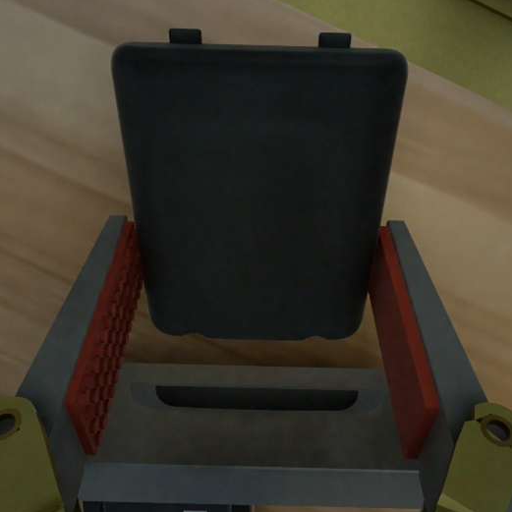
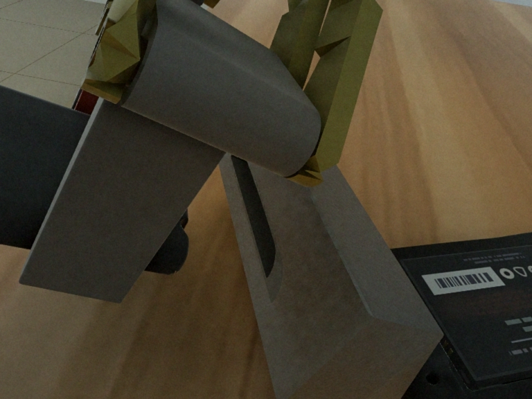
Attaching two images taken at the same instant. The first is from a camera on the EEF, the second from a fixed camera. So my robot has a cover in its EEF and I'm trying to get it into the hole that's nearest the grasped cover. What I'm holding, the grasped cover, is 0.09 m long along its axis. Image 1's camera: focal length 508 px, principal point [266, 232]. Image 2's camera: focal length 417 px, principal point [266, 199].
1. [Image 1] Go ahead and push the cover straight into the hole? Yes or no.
No. Swing the cover's back end 3.6° closer to the camera, pivoting on its leading end. Shift the cover 0.8 mm right and 7.9 mm closer to the camera. Then push it straight in.
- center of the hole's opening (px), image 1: [256, 398]
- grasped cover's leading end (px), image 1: [255, 336]
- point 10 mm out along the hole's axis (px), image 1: [257, 380]
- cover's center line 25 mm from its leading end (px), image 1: [256, 274]
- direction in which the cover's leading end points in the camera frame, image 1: [-0.02, 0.82, 0.58]
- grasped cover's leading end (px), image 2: [184, 197]
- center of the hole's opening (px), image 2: [251, 198]
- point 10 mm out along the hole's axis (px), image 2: [226, 189]
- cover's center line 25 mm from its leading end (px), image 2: [107, 175]
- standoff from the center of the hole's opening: 21.7 mm
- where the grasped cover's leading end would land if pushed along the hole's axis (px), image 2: [240, 216]
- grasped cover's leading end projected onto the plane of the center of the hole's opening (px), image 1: [254, 378]
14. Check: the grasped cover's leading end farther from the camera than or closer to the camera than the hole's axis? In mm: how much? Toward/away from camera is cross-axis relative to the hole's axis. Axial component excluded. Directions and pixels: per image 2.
3.4 mm farther
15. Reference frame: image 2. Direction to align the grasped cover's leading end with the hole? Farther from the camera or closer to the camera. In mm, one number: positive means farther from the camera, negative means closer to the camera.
-3.4
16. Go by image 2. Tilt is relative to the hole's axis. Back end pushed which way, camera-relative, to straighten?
Toward the camera.
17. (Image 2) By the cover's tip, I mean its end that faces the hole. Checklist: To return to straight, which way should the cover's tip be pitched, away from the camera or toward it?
The tip should be pitched 1.9° away from the camera.
